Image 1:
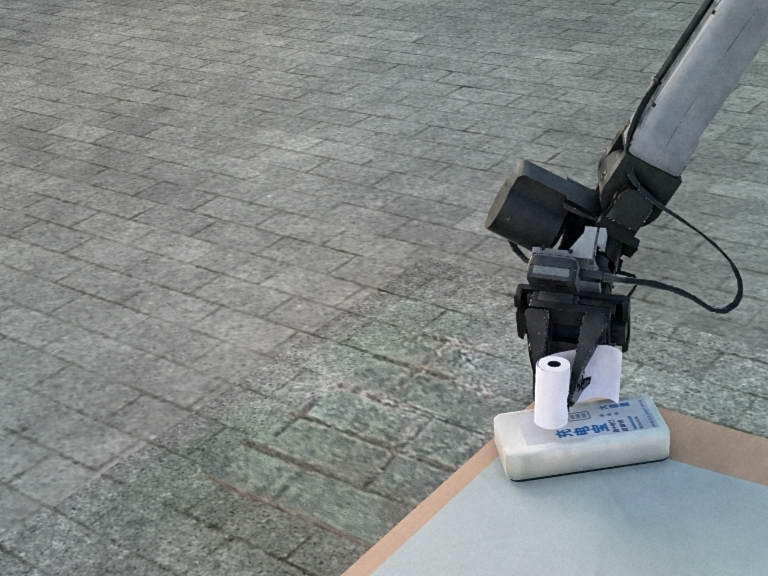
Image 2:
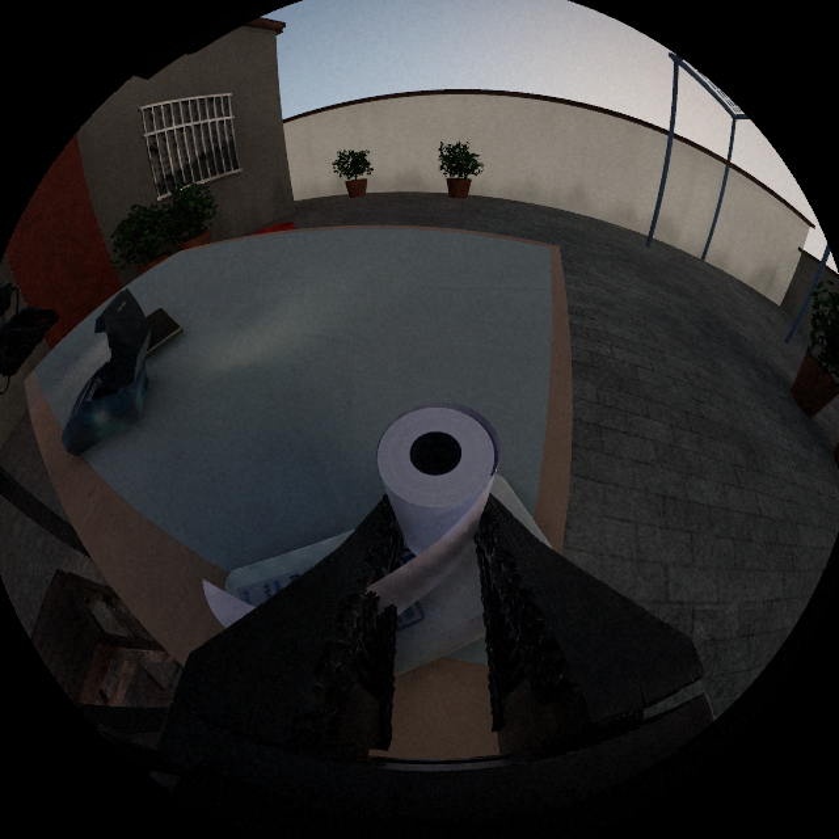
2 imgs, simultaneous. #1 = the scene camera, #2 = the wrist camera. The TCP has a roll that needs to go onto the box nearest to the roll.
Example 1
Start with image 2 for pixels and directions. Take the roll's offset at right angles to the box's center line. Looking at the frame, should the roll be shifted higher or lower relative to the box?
Lower
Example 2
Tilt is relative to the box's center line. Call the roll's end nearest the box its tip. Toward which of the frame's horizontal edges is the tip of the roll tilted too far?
Toward the top edge
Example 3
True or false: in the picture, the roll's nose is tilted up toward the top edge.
True
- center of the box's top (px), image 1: [580, 422]
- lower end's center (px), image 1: [573, 411]
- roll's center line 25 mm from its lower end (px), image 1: [575, 386]
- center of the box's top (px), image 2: [387, 592]
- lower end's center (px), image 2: [396, 579]
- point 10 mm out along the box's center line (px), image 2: [384, 588]
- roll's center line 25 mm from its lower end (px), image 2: [384, 566]
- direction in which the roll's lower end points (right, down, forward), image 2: [0.06, 0.62, 0.78]
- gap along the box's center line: 13.7 mm
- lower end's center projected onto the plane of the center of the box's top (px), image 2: [399, 585]
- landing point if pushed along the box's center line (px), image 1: [574, 424]
